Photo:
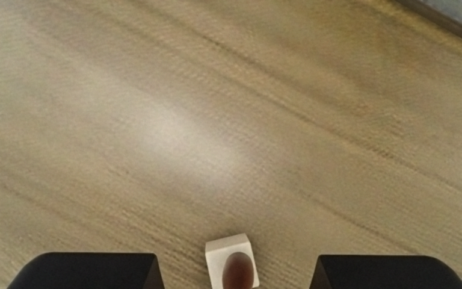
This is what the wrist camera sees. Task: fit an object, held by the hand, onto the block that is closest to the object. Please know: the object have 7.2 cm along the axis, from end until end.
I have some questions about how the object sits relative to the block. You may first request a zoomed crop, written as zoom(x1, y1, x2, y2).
zoom(180, 179, 290, 289)
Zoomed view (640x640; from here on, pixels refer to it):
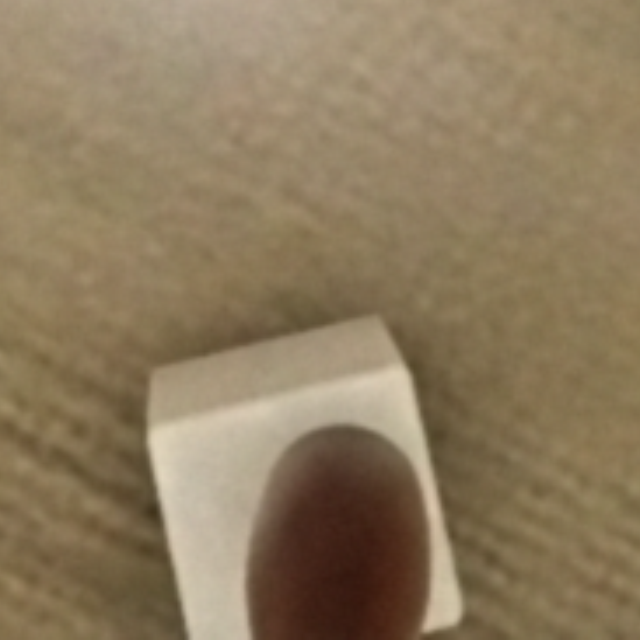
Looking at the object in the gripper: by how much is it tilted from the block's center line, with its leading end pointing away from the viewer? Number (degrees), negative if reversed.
-2
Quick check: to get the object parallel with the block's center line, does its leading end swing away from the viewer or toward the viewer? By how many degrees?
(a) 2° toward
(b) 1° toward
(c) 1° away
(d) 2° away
d
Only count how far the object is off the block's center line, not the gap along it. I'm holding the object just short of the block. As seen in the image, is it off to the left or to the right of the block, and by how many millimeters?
To the right, 4.6 mm
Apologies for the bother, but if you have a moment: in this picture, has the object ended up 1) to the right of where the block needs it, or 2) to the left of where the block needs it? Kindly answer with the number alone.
1
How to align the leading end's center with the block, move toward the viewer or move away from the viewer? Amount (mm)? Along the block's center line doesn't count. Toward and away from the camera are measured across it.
2.5 mm away
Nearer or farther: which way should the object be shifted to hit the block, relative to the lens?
Farther
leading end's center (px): (343, 501)
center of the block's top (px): (305, 526)
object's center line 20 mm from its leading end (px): (343, 575)
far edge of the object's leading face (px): (363, 579)
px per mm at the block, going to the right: 9.1
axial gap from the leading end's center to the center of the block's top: 3.0 mm
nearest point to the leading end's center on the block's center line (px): (307, 535)
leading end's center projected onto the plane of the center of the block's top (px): (340, 493)
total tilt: 6°
